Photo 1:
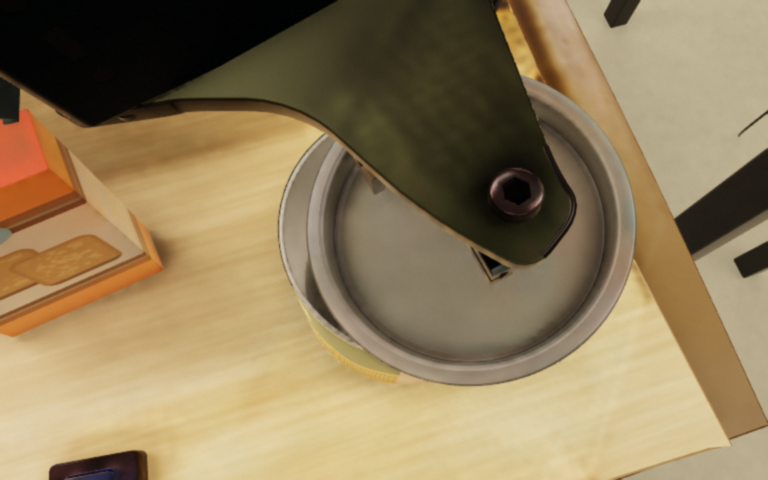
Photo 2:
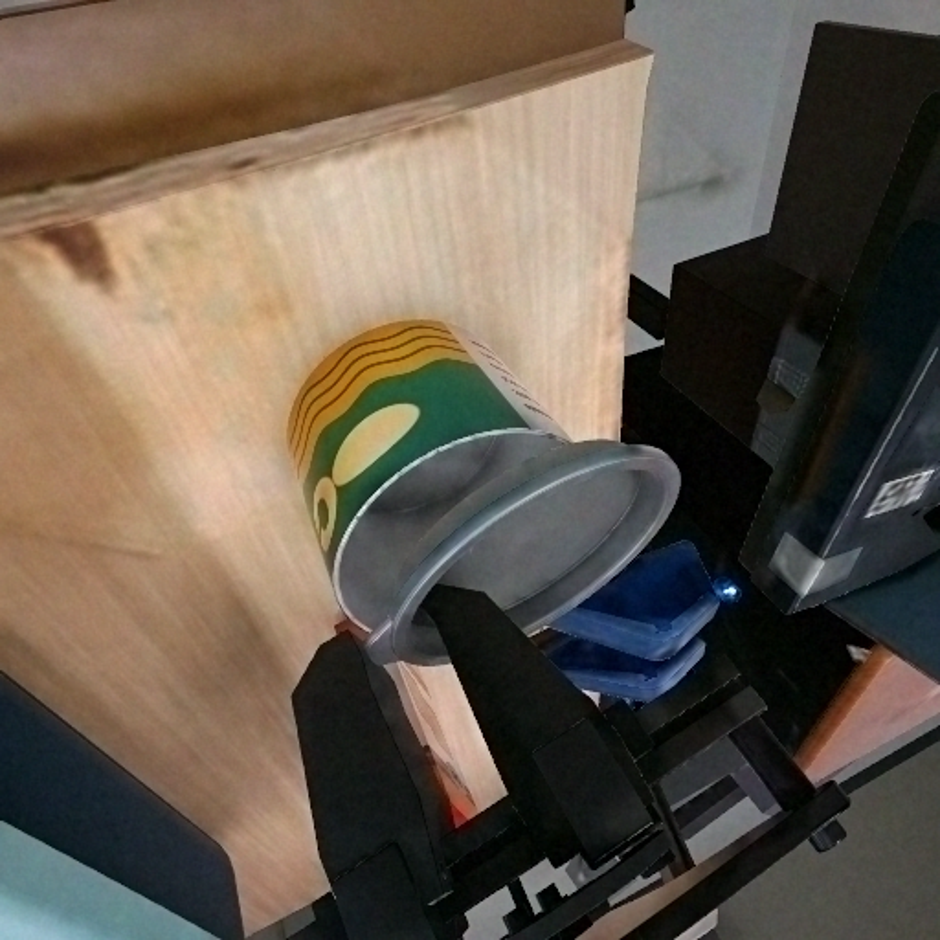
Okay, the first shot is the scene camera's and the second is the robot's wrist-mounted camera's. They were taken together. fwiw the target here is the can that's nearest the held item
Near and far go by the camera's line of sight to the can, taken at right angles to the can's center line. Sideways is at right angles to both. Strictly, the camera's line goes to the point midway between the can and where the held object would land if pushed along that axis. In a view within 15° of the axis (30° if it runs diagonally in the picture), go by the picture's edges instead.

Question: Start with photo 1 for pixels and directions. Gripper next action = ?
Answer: Tilt the held item's tail end 7.8° right and 10.6° farther from the camera, pivoting on its leading end. Move the held item 11.1 mm left and 1.5 mm farther from the camera. Then slide it straight in.

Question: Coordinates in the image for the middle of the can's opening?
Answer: (415,222)

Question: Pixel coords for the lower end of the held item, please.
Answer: (465,227)

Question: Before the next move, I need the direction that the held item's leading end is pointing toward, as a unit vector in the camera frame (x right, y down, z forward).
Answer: [0.16, 0.20, 0.97]

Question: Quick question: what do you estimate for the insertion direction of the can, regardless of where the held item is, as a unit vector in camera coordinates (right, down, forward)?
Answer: [-0.02, 0.33, 0.94]

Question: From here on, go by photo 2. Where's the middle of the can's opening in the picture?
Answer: (474,547)

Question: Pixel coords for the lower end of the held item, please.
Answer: (521,539)

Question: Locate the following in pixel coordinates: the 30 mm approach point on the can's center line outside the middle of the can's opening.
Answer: (537,654)

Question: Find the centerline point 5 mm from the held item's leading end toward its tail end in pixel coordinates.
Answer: (533,557)

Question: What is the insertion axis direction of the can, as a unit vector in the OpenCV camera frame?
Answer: [-0.40, -0.60, 0.69]

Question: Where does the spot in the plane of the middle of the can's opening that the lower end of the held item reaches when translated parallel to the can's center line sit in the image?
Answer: (502,510)

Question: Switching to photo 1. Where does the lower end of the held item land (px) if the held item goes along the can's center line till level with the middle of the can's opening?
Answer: (459,241)

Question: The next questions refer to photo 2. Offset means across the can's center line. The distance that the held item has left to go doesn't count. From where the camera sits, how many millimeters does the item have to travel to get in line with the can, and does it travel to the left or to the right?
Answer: 9.5 mm, to the left

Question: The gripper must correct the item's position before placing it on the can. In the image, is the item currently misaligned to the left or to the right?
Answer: To the right
